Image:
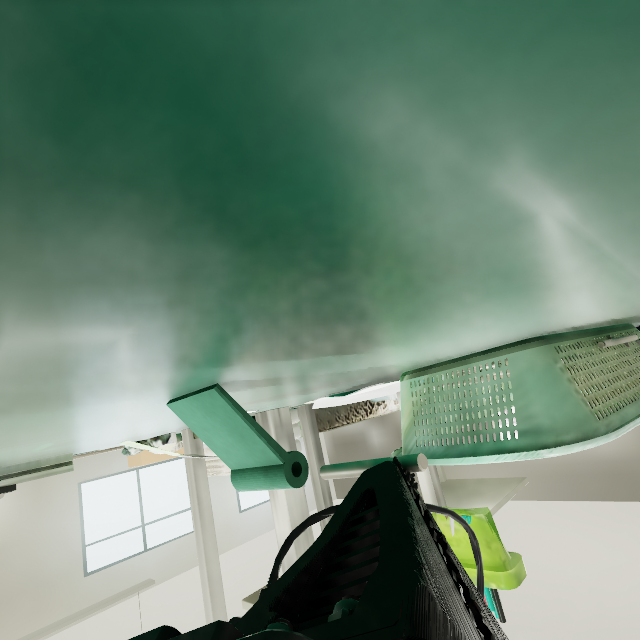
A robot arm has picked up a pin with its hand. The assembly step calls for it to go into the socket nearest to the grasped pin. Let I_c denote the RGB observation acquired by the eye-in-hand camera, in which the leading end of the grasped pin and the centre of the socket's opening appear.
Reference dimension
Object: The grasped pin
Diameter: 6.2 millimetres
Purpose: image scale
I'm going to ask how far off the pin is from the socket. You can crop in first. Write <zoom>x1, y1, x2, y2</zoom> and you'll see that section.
<zoom>280, 430, 390, 540</zoom>
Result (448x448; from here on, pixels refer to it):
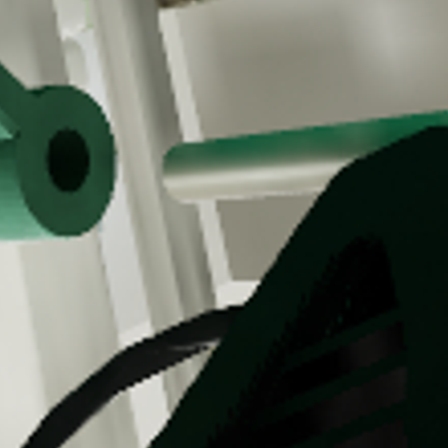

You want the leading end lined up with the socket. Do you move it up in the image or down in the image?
Up

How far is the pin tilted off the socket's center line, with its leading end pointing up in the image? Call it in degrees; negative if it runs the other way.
-1

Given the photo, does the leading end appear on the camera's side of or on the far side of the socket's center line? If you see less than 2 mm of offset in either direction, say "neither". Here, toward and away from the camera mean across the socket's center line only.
Far side

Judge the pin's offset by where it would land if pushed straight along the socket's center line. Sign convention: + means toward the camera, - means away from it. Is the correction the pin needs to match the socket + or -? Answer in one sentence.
The correction is +.

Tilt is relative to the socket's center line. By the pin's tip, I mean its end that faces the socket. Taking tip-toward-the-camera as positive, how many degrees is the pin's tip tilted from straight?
-8 degrees

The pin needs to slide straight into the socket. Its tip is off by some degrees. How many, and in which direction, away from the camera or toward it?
8 degrees, away from the camera.
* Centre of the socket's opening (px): [68, 160]
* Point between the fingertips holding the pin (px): [428, 171]
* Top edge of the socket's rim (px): [66, 127]
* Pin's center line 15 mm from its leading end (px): [271, 163]
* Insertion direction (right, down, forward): [-0.74, 0.30, 0.59]
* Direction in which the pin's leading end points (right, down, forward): [-0.65, 0.34, 0.68]
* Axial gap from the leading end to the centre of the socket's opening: 9 mm
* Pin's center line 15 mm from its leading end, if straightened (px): [284, 163]
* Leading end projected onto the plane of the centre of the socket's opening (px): [118, 178]
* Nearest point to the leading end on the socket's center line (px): [129, 154]
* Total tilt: 8 deg
